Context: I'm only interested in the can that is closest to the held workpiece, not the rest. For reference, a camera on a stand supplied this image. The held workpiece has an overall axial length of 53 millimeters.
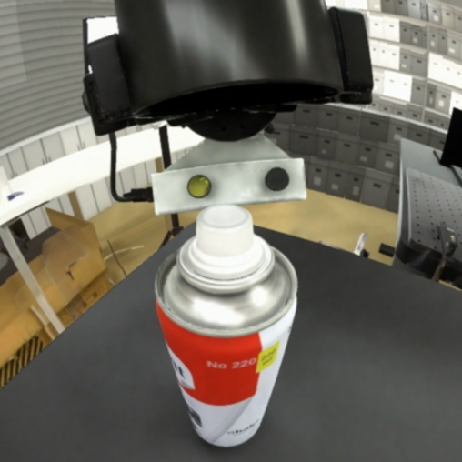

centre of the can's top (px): (224, 215)
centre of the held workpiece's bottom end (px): (237, 100)
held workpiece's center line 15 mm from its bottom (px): (227, 46)
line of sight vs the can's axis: 61.3°
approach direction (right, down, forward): [0.08, 0.78, 0.62]
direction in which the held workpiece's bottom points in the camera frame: [0.16, 0.88, 0.45]
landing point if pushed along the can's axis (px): (239, 213)
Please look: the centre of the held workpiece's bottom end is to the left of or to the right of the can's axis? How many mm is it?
4.6 mm right
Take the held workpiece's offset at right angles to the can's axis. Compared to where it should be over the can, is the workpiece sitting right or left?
right
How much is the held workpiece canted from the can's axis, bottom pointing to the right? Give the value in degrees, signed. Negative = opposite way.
5.5
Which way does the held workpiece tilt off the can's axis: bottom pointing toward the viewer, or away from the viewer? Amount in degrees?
10.9° toward
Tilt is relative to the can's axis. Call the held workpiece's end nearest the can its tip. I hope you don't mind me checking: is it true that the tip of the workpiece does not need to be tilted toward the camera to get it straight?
Yes
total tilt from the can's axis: 12.2°
